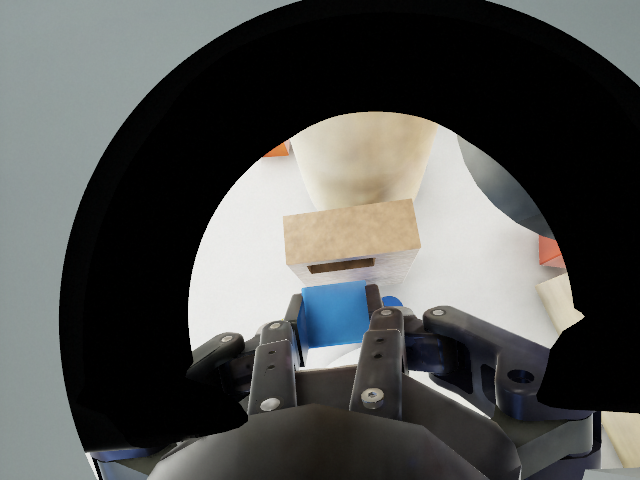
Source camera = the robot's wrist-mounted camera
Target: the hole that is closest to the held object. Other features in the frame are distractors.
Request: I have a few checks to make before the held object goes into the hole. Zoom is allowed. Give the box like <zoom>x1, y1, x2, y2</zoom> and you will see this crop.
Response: <zoom>230, 220, 410, 400</zoom>
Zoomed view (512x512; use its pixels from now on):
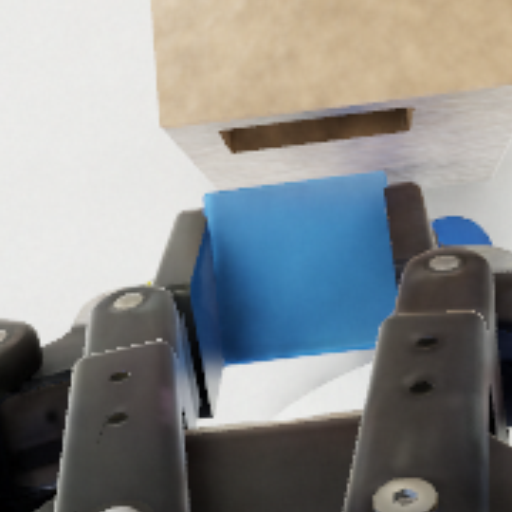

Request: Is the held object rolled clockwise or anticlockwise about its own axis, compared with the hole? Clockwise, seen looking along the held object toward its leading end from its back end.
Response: clockwise

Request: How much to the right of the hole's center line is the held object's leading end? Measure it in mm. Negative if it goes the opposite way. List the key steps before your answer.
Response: Leading end at [292, 187], hole at [317, 131]
Gap along the axis ≈ 11.9 mm
Pushed straight in, it lands at [285, 124]
Its miss has a component of 30.8 px to the left
Scale that way ≈ 5.25 px/mm
Offset = 30.8 / 5.25 = 5.9 mm
Answer: -5.9

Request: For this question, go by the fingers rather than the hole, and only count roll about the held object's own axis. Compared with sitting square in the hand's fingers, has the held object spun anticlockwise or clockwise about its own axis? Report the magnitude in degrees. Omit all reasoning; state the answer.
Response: clockwise, 6°

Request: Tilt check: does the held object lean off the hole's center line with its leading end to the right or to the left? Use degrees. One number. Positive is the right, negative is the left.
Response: -1

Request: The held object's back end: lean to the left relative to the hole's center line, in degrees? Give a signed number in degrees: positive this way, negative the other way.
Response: -1
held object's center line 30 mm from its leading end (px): [313, 356]
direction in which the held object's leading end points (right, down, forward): [-0.11, -0.95, 0.29]
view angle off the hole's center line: 77°
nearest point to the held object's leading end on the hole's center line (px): [325, 191]
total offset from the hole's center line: 10.0 mm
